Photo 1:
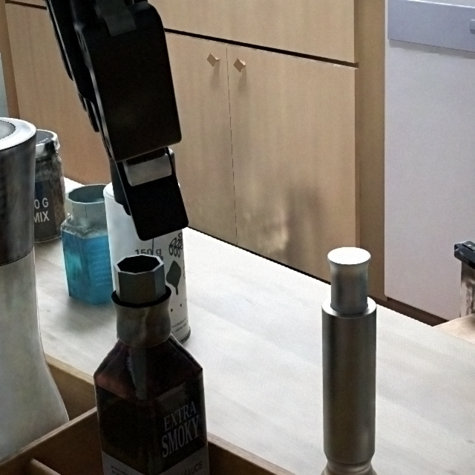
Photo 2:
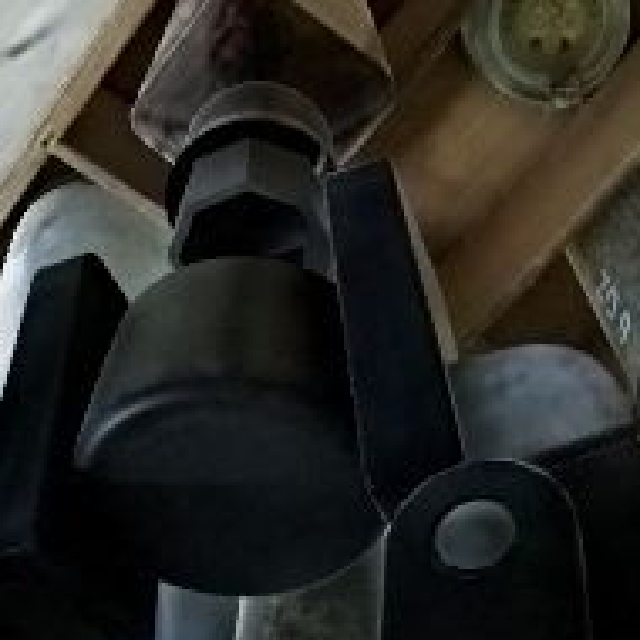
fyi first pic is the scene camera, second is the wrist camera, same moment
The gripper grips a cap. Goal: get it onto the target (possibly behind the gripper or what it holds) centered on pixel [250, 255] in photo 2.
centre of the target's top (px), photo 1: (138, 264)
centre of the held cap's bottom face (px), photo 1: (145, 195)
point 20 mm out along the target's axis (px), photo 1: (134, 221)
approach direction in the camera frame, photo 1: [0.04, 0.92, 0.39]
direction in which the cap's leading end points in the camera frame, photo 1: [0.06, 0.93, 0.37]
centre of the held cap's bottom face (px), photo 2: (246, 370)
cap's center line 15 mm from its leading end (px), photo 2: (236, 478)
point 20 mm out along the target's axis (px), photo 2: (244, 345)
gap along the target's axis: 32.2 mm
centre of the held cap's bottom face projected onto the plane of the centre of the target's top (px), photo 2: (257, 216)
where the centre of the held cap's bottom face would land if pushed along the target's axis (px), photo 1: (151, 264)
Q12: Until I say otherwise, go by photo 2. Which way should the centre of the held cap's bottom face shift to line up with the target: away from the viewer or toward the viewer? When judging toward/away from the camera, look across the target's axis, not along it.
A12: away
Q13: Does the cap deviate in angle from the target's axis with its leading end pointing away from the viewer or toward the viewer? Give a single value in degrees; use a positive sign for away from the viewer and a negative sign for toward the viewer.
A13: -1
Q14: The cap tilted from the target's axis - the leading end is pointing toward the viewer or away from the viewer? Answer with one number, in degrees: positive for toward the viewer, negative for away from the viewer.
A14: 1
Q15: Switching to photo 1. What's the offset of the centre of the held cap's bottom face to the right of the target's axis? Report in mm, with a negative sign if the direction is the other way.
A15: 5.6
